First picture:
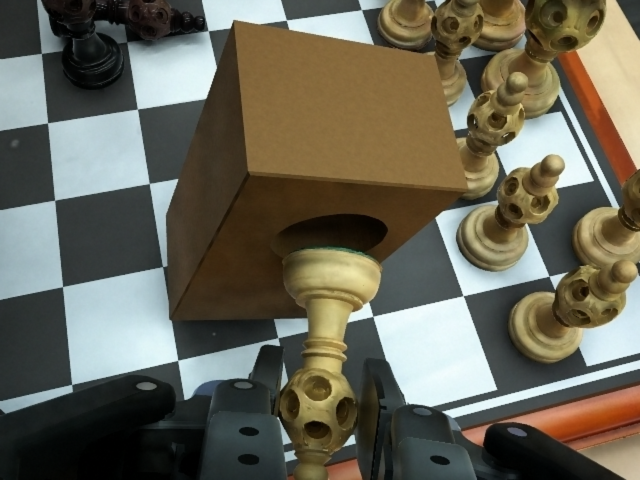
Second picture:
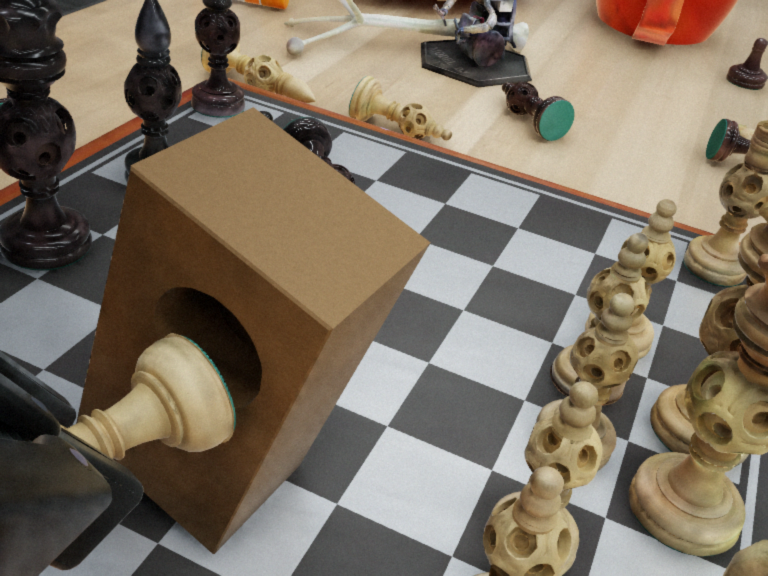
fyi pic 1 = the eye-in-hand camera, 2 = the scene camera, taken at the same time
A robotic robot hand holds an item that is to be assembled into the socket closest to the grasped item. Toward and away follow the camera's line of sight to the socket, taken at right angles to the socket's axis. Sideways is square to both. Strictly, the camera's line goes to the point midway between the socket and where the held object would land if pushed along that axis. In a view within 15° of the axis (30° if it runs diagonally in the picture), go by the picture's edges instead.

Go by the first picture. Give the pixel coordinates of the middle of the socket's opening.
[329, 240]

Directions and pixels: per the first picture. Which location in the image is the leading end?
[332, 263]

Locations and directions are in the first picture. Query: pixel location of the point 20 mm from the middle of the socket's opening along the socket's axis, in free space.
[339, 307]

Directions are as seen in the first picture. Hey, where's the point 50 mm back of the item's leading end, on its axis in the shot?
[316, 441]

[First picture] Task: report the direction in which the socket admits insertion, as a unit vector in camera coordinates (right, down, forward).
[-0.13, -0.91, 0.39]

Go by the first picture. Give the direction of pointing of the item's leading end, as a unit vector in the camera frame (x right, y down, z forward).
[0.09, -0.92, 0.38]

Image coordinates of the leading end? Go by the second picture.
[200, 386]

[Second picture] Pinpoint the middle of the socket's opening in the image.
[206, 349]

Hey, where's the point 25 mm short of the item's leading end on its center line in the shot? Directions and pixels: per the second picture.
[107, 438]

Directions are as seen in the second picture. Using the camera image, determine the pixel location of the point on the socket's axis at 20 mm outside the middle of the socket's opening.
[146, 395]

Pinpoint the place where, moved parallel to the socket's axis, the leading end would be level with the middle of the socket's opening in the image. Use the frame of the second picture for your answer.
[210, 378]

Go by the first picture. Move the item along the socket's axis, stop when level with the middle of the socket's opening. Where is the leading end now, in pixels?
[330, 251]

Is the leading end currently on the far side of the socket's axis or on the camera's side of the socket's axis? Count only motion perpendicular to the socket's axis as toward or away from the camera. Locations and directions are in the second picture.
far side

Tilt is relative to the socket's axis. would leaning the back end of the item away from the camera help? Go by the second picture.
no
